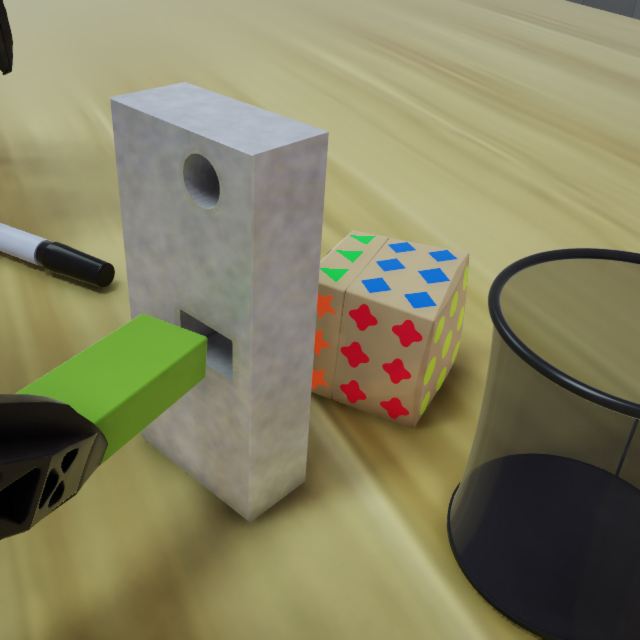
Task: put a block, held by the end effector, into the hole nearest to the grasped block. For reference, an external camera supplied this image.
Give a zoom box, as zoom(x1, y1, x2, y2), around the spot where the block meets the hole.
zoom(0, 200, 290, 490)
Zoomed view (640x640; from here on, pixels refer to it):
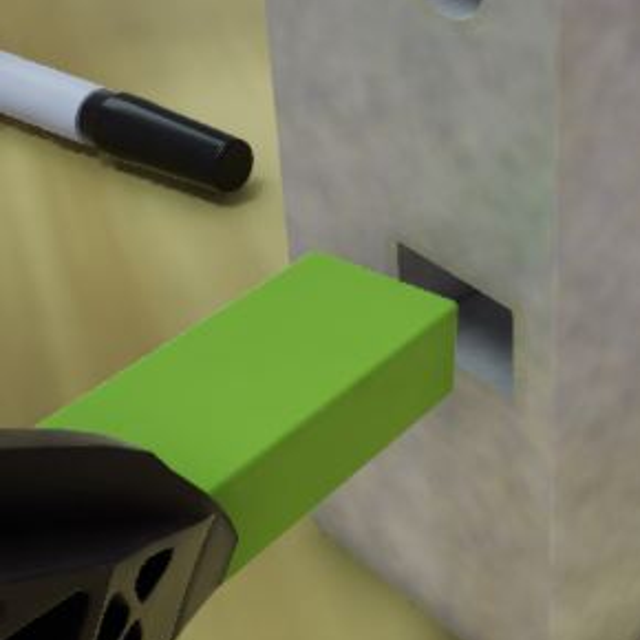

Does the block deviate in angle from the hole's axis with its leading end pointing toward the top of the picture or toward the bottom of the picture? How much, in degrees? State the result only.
up, 7 degrees

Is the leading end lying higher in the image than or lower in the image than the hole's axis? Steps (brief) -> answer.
Leading end at x=385, y=319, hole at x=454, y=320
Gap along the axis ≈ 10.5 mm
Pushed straight in, it lands at x=445, y=290
Its miss has a component of 31.0 px toward the top of the picture
Scale that way ≈ 7.12 px/mm
Offset = 31.0 / 7.12 = 4.4 mm
So: higher

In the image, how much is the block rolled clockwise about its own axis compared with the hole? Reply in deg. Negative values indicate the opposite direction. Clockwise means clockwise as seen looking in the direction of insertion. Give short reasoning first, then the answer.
Across its leading end, its midline runs from x=314, y=292 to x=458, y=347
Matched to the hole, that would run from x=314, y=294 to x=458, y=345
So it's rolled about 1° clockwise
So: 1

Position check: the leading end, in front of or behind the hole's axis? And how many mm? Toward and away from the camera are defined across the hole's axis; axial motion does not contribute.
in front, 1.4 mm

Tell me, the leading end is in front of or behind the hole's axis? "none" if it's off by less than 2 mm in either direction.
none

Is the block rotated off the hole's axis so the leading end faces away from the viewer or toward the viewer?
away

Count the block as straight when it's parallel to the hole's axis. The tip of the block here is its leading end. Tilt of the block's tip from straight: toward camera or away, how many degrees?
Away, 15°

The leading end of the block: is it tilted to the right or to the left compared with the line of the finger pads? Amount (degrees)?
right, 1 degree

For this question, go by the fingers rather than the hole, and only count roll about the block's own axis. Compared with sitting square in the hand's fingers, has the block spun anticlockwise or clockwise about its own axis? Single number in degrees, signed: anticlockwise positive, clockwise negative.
-1
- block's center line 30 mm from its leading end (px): x=240, y=425
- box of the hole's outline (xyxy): [396, 240, 513, 401]
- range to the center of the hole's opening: 23.0 cm
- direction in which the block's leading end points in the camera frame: [0.42, -0.40, 0.81]
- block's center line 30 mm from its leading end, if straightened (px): x=192, y=413
